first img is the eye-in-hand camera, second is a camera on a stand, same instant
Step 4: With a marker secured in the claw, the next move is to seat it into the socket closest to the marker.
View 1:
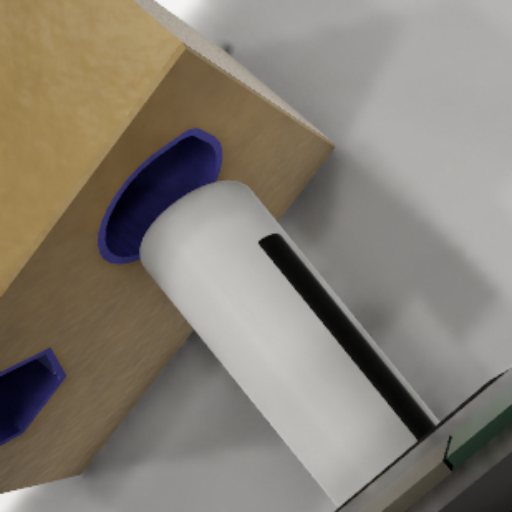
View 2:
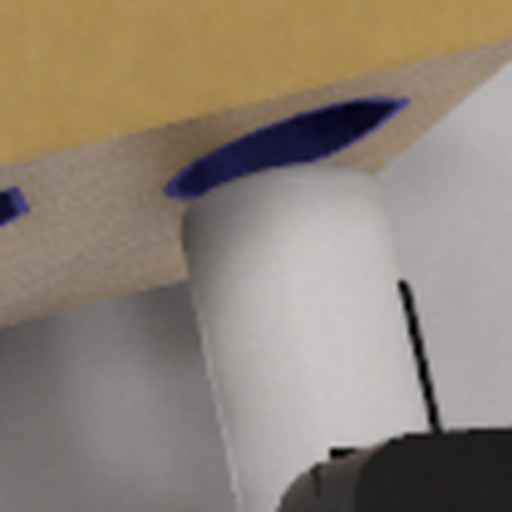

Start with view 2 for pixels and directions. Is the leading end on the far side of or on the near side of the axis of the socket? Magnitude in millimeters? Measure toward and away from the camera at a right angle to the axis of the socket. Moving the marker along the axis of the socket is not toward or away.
3 mm to the far side

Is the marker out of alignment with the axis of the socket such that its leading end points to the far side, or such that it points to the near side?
far side

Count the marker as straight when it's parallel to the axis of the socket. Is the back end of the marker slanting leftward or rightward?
It slants leftward.
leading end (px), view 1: (190, 218)
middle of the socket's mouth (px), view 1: (164, 197)
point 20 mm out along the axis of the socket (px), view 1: (283, 298)
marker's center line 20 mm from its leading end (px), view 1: (286, 336)
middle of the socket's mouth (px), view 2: (287, 146)
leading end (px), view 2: (275, 193)
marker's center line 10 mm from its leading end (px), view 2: (300, 305)
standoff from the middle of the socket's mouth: 3 mm
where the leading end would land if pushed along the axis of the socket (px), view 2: (264, 162)
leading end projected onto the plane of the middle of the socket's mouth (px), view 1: (174, 204)

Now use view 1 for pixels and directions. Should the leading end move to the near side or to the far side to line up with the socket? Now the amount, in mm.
4 mm to the near side

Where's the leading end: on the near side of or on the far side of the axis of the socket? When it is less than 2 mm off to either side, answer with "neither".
far side
